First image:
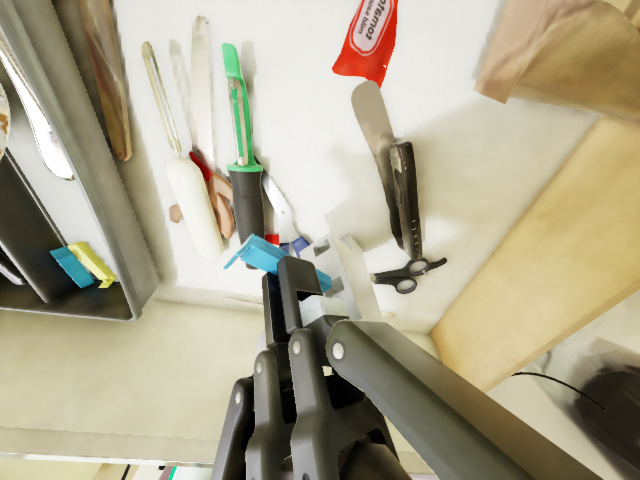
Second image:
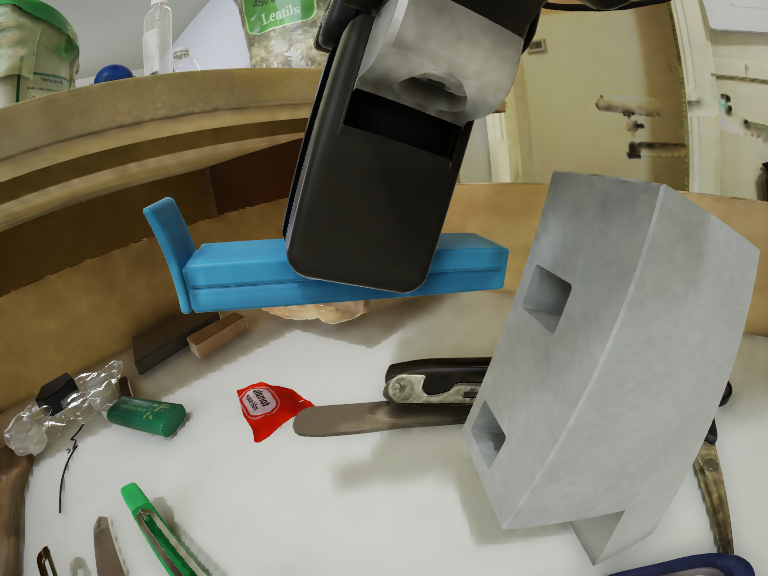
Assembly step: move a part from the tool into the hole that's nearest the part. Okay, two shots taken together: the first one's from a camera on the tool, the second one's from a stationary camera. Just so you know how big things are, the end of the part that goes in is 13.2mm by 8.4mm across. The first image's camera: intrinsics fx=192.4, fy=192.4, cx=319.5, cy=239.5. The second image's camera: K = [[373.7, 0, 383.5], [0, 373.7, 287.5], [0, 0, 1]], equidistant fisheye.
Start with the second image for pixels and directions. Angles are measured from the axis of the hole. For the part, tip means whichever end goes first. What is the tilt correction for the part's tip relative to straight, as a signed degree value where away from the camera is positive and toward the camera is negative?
-8°
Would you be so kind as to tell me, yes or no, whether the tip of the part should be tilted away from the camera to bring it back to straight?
No
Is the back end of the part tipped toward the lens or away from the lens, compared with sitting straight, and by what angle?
Toward the lens, 8°
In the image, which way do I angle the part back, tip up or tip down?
Tip down
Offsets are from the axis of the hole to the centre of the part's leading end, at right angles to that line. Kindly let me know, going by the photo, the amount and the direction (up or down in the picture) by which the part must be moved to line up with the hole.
Down, 4.9 mm
